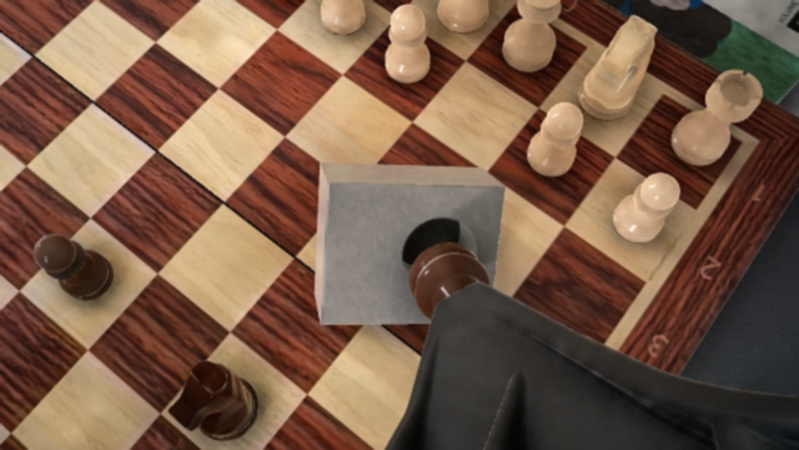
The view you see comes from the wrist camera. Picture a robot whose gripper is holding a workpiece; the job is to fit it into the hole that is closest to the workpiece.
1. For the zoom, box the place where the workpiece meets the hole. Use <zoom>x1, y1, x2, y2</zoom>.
<zoom>330, 170, 500, 340</zoom>
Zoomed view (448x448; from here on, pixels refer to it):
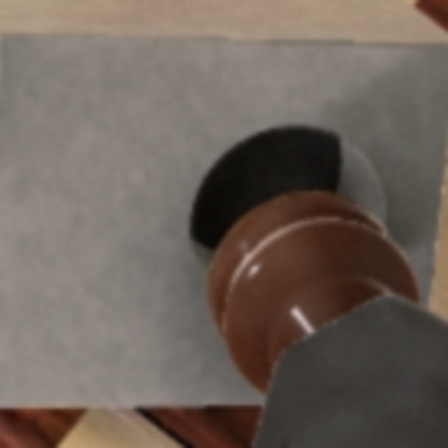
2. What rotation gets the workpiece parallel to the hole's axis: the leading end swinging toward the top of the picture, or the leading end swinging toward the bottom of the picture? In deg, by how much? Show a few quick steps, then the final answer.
Leading end at (300, 279)
10 mm back along its center line: (334, 334)
If it were straight, that would be at (329, 323)
The difference has a component of 10.8 px toward the bottom of the picture
At about 11.05 px/mm, that's 10.8 / 11.05 = 1.0 mm
Its back end leans asin(1.0 / 10) = 6° that way, so its leading end points toward the top of the picture
Answer: 6 deg down
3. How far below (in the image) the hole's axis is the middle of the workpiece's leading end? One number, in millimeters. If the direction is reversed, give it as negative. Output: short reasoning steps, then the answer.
Leading end at (300, 279), hole at (288, 222)
Gap along the axis ≈ 10.5 mm
Pushed straight in, it lands at (273, 238)
Its miss has a component of 14.7 px toward the bottom of the picture
Scale that way ≈ 10.07 px/mm
Offset = 14.7 / 10.07 = 1.5 mm
Answer: 1.5
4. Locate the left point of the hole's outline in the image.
(189, 228)
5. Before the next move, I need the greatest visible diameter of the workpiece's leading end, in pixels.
195
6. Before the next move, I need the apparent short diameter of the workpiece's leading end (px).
165
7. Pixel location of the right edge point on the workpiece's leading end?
(392, 270)
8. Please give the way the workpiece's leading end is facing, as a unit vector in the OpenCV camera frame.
[-0.23, -0.39, 0.89]
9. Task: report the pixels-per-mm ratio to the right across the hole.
10.4
